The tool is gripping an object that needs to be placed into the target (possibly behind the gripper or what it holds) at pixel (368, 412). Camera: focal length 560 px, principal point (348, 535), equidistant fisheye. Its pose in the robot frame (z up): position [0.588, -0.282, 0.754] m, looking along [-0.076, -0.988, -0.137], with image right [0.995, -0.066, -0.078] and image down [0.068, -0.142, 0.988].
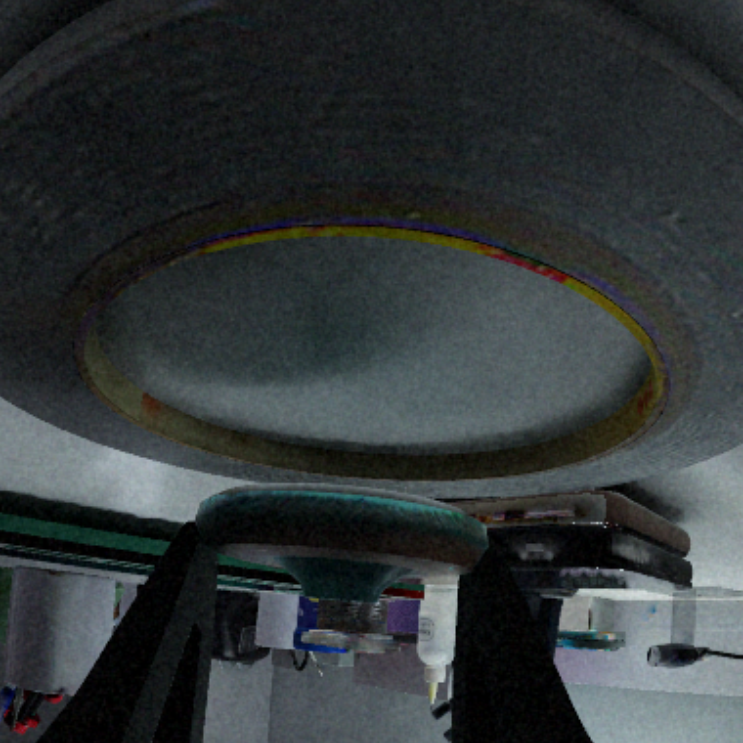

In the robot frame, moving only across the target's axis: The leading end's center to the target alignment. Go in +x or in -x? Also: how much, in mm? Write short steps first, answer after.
Move right ≈ 2.5 mm, along [1.00, -0.07, 0.00]
Move away from the camera ≈ -8.5 mm, along [-0.07, -1.00, 0.00]
x: 2.5 × 1.0 + -8.5 × -0.07 = 3.1 mm
=> +x, 3.1 mm
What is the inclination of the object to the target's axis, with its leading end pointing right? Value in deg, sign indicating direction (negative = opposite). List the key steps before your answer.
Leading end at (343, 509)
10 mm back along its center line: (337, 575)
If it were straight, that would be at (338, 575)
The difference has a component of 0.4 px left
At about 6.71 px/mm, that's 0.4 / 6.71 = 0.1 mm
Its tail end leans asin(0.1 / 10) = 1° that way, so its leading end points right
=> 1
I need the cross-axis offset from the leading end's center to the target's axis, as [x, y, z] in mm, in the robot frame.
[3.1, 8.3, 0.0]
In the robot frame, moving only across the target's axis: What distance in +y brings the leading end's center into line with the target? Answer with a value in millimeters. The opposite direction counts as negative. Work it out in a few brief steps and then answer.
Move right ≈ 2.5 mm, along [1.00, -0.07, 0.00]
Move away from the camera ≈ -8.5 mm, along [-0.07, -1.00, 0.00]
y: 2.5 × -0.07 + -8.5 × -1.0 = 8.3 mm
=> 8.3
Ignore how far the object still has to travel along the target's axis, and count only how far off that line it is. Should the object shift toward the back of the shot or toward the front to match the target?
Toward the front
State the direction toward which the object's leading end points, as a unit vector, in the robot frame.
[0.01, 0.01, -1.00]
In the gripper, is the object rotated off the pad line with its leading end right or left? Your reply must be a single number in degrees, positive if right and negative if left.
1
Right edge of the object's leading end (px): (477, 520)
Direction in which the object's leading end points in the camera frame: [0.08, -0.99, 0.13]
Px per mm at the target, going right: 7.1
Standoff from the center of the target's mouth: 12.7 mm
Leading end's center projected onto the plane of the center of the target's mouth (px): (350, 429)
